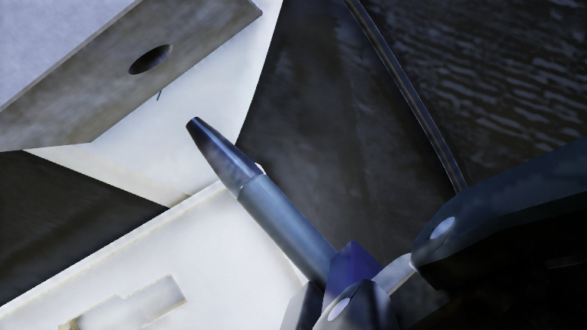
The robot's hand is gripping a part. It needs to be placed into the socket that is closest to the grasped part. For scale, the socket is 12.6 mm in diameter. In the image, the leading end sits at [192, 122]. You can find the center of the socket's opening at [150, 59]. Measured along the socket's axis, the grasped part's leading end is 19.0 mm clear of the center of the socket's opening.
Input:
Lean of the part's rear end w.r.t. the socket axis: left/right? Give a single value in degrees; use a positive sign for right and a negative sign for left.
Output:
8

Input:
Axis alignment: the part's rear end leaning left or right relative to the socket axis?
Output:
right

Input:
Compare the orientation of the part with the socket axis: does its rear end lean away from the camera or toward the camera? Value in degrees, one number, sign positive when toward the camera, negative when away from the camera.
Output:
12

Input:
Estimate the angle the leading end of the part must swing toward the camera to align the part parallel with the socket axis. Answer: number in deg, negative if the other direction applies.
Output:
12

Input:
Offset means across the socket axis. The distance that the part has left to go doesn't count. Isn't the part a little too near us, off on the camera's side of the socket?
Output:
Yes
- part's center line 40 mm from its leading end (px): [303, 245]
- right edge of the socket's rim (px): [172, 46]
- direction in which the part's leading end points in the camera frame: [-0.67, -0.71, 0.19]
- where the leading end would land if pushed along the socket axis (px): [148, 57]
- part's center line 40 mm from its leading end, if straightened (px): [285, 258]
